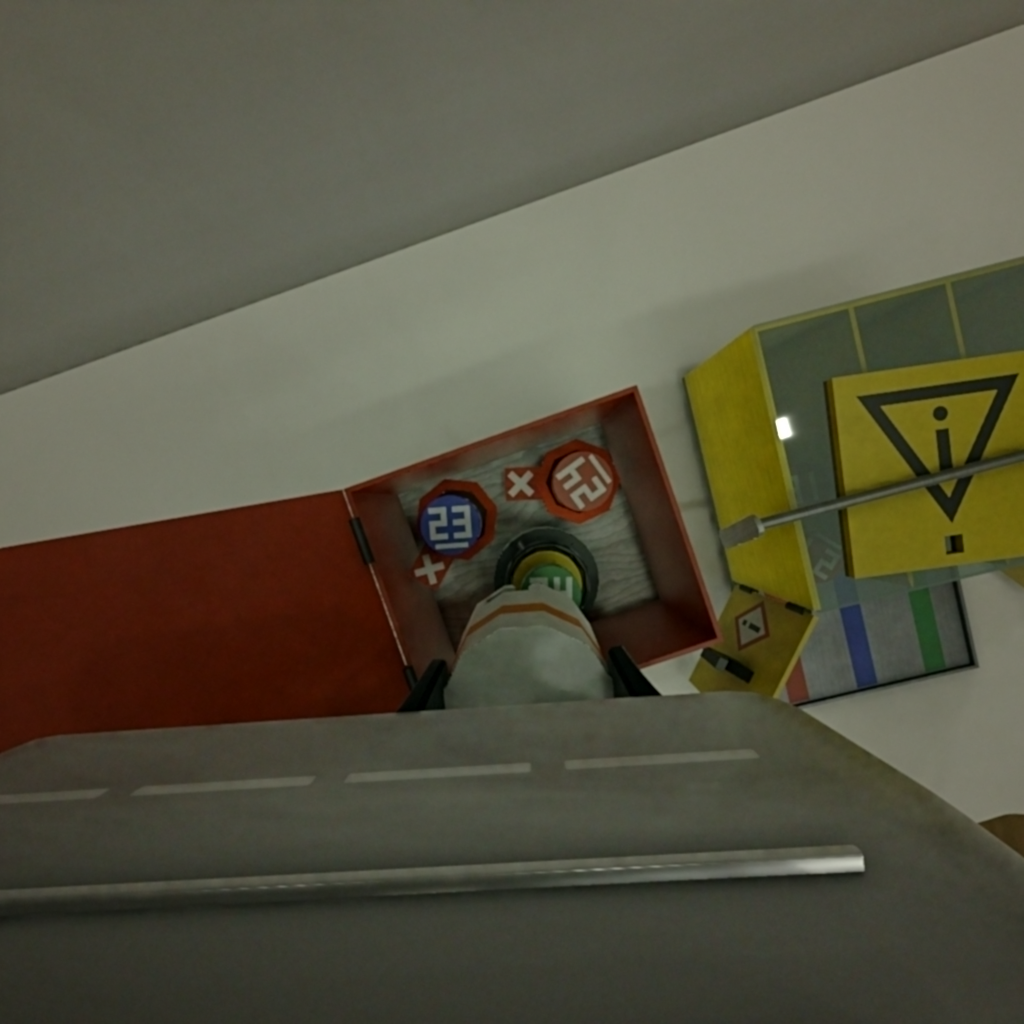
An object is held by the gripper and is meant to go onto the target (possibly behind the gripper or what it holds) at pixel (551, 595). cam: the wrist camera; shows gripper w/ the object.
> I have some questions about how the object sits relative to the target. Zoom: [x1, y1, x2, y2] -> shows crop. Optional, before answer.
[380, 530, 650, 800]
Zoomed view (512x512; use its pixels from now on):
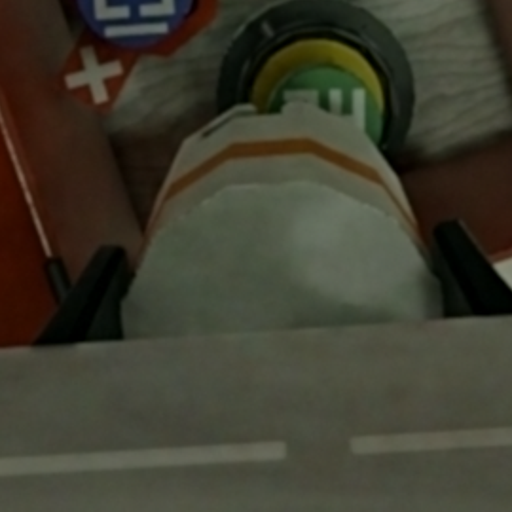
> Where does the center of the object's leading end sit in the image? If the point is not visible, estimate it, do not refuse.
[279, 217]
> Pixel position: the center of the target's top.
[324, 125]
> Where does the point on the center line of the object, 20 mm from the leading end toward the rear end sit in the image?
[280, 258]
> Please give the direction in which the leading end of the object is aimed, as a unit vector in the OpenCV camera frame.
[0.03, -0.13, 0.99]
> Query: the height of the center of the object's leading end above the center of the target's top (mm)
19.0
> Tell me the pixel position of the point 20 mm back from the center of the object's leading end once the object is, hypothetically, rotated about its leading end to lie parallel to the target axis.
[281, 250]
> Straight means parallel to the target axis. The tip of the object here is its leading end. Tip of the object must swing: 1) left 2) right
1
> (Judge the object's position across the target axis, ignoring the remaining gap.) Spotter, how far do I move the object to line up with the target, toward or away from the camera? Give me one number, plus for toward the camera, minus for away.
+16.7 mm
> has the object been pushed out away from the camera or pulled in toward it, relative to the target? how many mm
pushed out away from the camera, 16.7 mm
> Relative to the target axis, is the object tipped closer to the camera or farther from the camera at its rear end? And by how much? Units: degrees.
5 deg farther
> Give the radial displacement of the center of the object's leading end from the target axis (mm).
23.5
